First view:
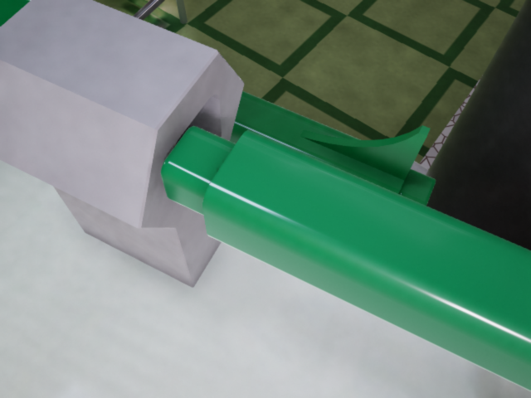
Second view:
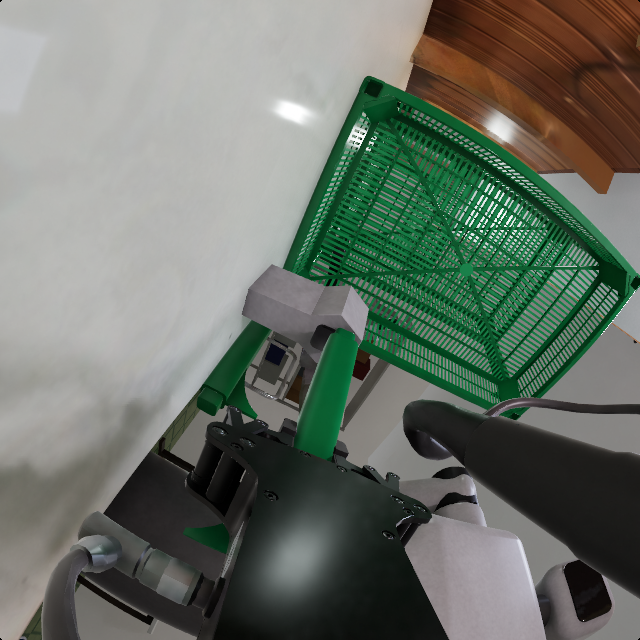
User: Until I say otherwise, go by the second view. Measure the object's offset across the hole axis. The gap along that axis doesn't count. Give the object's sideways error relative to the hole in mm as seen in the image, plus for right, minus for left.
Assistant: +11 mm

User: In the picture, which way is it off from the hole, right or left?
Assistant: right

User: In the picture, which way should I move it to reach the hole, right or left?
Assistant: left

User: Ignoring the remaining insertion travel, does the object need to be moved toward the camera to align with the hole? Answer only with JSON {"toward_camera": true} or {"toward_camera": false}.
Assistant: {"toward_camera": false}

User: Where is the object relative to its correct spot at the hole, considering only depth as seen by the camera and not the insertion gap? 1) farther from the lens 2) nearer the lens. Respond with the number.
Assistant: 2

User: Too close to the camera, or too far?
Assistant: Too close.
